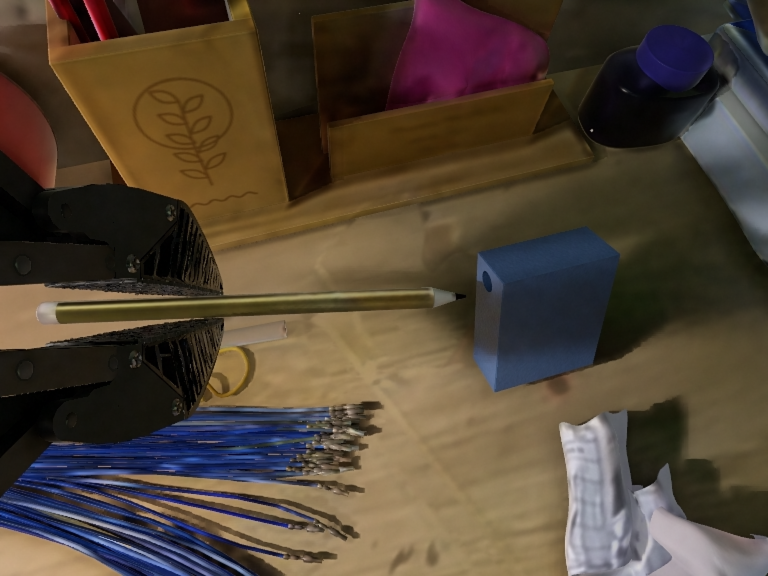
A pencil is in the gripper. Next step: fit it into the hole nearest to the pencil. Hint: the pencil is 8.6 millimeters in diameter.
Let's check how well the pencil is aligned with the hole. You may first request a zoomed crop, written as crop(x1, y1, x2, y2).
crop(400, 210, 550, 360)
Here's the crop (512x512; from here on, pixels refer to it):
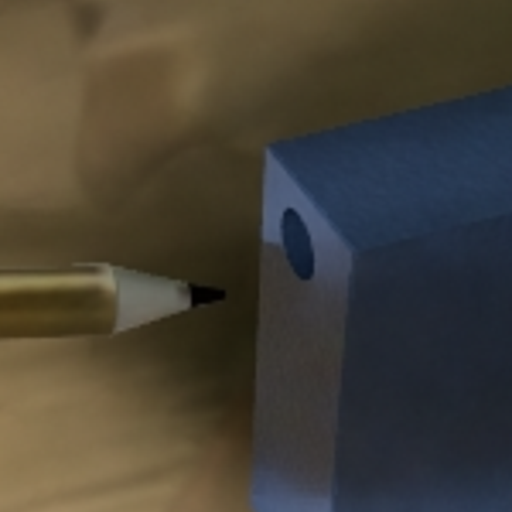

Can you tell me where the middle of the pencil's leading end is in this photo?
[227, 294]

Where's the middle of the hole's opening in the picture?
[297, 244]

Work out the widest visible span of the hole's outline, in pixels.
75 px

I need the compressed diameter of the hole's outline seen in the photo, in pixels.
28 px

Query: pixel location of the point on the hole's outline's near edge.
[311, 240]

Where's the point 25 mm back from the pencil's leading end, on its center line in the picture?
[22, 302]

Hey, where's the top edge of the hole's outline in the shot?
[287, 207]

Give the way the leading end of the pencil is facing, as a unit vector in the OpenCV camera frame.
[0.99, -0.04, 0.11]

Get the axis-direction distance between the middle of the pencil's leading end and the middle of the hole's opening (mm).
12.0 mm

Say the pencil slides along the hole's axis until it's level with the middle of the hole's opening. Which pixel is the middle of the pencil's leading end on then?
[318, 271]

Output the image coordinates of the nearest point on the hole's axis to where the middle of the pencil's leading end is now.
[208, 267]

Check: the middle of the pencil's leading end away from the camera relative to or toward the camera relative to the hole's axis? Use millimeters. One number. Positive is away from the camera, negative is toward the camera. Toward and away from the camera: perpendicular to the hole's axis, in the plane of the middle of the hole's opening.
-4.4

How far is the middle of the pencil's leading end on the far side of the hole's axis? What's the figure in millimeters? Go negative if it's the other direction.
-4.4

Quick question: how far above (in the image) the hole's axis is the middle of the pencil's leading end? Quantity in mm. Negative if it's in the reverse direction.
-3.8

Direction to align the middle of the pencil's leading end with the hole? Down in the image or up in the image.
Up

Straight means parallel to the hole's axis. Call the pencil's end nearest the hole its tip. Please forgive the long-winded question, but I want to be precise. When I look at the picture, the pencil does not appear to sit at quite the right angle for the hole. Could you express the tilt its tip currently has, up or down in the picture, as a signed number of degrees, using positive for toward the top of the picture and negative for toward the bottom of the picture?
-12°

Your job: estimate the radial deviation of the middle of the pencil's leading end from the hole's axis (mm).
5.8 mm
